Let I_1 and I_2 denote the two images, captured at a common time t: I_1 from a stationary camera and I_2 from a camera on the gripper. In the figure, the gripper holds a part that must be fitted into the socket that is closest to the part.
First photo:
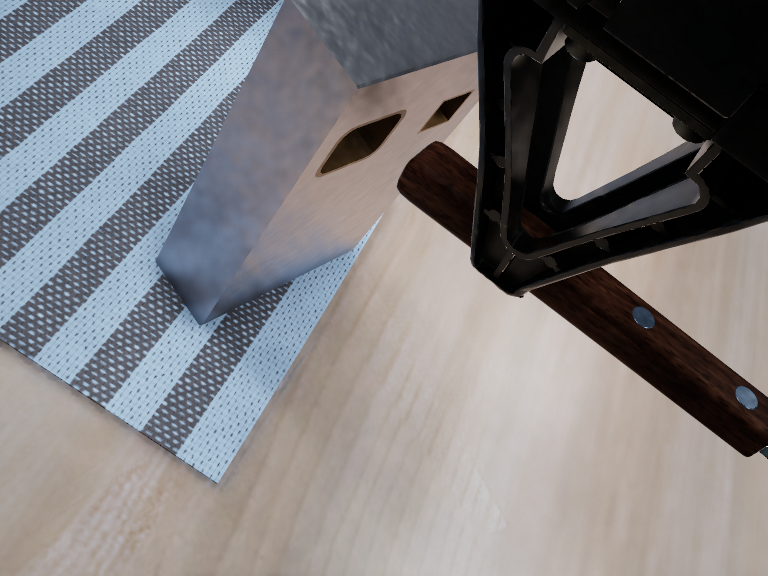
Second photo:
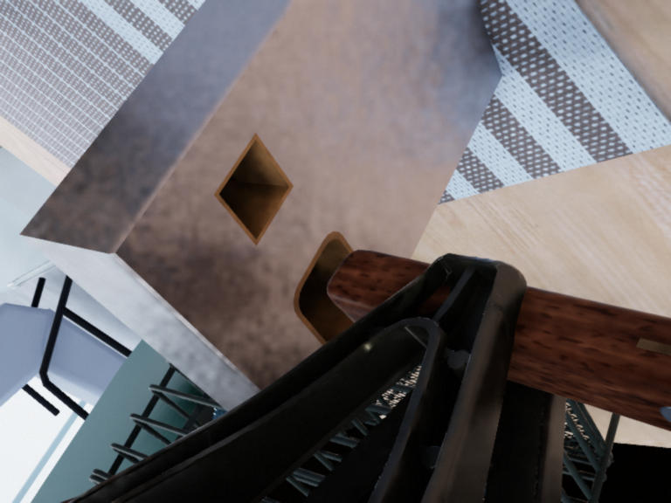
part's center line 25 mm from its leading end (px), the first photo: [498, 227]
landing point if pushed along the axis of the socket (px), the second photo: [313, 281]
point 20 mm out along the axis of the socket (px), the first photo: [412, 211]
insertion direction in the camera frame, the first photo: [-0.59, -0.80, 0.14]
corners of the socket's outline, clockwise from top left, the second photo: [334, 230], [374, 289], [339, 357], [293, 303]
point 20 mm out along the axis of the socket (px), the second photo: [423, 313]
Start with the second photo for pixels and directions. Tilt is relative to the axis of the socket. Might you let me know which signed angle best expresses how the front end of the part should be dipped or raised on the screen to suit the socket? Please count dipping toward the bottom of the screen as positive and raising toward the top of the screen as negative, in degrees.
+2.9°
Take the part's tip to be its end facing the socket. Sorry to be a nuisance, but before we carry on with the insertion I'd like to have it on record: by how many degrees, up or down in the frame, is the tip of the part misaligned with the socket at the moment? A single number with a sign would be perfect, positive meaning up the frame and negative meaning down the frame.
+2.9°
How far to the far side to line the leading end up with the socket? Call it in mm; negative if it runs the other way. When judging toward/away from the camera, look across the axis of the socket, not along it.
+8.2
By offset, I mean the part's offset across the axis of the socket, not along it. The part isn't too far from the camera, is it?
No, it isn't.
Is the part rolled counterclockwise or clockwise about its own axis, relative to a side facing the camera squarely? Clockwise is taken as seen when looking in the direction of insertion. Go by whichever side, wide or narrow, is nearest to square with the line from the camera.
clockwise
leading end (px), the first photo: [414, 162]
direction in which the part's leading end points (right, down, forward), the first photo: [-0.77, -0.62, 0.13]
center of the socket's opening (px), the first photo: [361, 143]
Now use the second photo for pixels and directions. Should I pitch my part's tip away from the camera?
No.
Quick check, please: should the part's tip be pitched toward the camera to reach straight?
Yes
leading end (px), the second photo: [356, 289]
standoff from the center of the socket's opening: 10.1 mm
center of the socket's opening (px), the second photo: [336, 295]
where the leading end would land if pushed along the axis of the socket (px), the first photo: [388, 129]
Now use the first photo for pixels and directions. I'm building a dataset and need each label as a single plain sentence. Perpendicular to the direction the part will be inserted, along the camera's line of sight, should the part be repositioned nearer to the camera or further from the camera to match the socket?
It should be repositioned nearer to the camera.
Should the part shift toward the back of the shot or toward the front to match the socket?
Toward the front
